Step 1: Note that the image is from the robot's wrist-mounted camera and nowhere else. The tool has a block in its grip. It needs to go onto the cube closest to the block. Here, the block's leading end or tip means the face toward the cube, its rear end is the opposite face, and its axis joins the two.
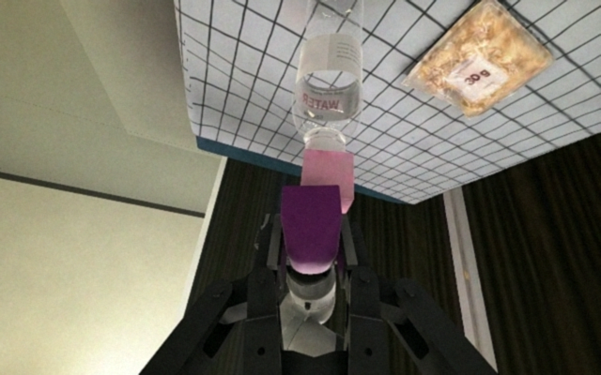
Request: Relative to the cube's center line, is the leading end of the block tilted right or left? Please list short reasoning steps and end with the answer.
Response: Leading end at [310, 208]
30 mm back along its center line: [311, 255]
If it were straight, that would be at [306, 255]
The difference has a component of 5.8 px right
At about 1.7 px/mm, that's 5.8 / 1.7 = 3.4 mm
Its rear end leans asin(3.4 / 30) = 7° that way, so its leading end points left
Final answer: Left
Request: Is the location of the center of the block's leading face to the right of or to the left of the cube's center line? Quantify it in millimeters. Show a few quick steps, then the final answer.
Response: Leading end at [310, 208], cube at [324, 207]
Gap along the axis ≈ 4.2 mm
Pushed straight on, it lands at [311, 202]
Its miss has a component of 13.0 px left
Scale that way ≈ 1.5 px/mm
Offset = 13.0 / 1.5 = 8.7 mm
Final answer: 8.7 mm left
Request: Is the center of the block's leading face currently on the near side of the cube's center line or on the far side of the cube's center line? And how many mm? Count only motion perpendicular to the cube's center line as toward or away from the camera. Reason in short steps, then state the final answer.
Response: Leading end at [310, 208], cube at [324, 207]
Gap along the axis ≈ 4.2 mm
Pushed straight on, it lands at [311, 202]
Its miss has a component of 4.0 px to the near side
Scale that way ≈ 0.51 px/mm
Offset = 4.0 / 0.51 = 7.8 mm
Final answer: 7.8 mm to the near side
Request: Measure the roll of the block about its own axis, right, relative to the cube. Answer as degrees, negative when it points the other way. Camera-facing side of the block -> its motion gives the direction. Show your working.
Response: Across its leading end, its midline runs from [286, 208] to [335, 207]
Matched to the cube, that would run from [286, 208] to [334, 208]
So it's rolled about 1° left
Final answer: -1
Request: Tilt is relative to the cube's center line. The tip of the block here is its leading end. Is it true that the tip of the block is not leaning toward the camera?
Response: Yes
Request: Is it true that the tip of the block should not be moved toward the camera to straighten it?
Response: No
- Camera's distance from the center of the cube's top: 16.0 cm
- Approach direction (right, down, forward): [0.11, -0.91, 0.40]
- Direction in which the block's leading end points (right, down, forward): [0.00, -0.88, 0.48]
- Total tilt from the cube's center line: 8 deg
